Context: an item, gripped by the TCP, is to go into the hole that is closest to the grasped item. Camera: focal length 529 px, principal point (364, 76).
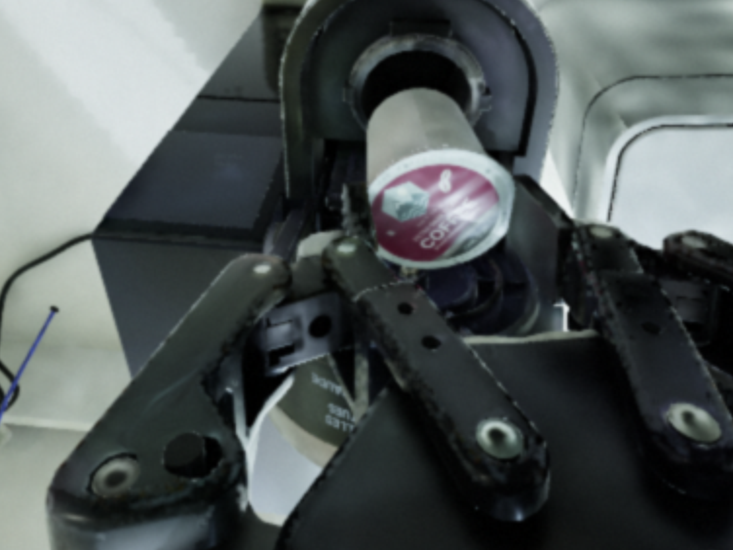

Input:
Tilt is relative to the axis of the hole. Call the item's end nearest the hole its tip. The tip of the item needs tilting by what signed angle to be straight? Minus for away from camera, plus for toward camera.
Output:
-3°
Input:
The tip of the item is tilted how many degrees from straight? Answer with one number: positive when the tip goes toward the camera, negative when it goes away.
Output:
+3°
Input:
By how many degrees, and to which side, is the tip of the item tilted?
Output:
9° to the left
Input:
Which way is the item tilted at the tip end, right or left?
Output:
Left
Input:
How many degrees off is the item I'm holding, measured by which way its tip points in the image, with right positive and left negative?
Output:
-9°
